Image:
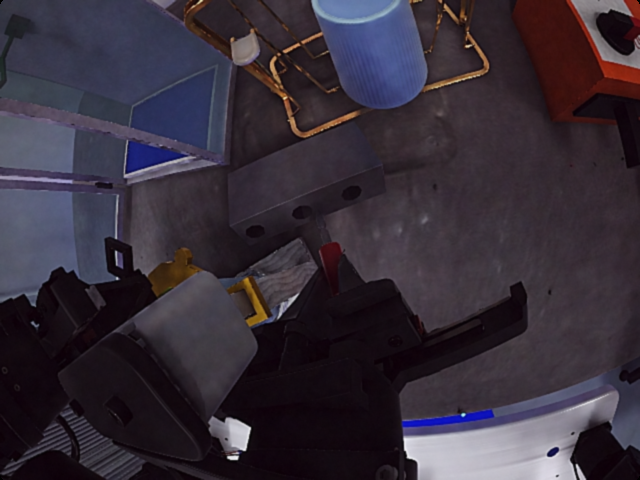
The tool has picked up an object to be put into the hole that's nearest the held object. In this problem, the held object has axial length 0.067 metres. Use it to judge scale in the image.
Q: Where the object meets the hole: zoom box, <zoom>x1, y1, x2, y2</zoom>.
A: <zoom>270, 170, 390, 290</zoom>
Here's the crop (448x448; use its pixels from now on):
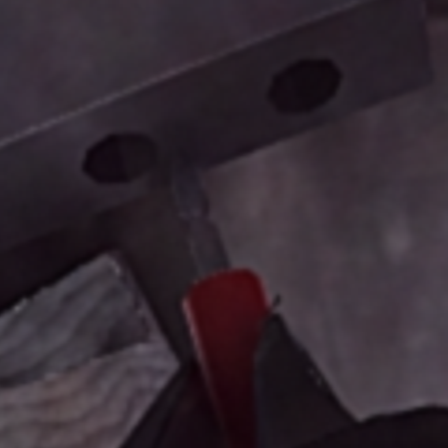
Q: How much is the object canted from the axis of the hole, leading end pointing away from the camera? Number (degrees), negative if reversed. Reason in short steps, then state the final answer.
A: If it were straight, the object would be seen about 50° from end-on
It's seen about 56° from end-on
Its tail end leans 56 - 50 = 6° away from the camera, so its leading end points toward the camera
Answer: -6
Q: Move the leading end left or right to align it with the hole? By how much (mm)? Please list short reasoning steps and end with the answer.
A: Leading end at (177, 150), hole at (120, 158)
Gap along the axis ≈ 2.6 mm
Pushed straight in, it lands at (174, 141)
Its miss has a component of 56.5 px right
Scale that way ≈ 4.96 px/mm
Offset = 56.5 / 4.96 = 11.4 mm
Answer: Left, 11.4 mm
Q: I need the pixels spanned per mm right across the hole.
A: 5.0
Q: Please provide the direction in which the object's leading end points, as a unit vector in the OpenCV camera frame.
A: [-0.26, -0.85, 0.47]
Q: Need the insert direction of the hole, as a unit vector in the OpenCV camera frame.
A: [-0.25, -0.80, 0.55]
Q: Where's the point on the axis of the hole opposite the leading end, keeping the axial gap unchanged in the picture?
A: (123, 168)
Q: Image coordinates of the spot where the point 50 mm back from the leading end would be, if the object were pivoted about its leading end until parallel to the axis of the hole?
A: (247, 363)
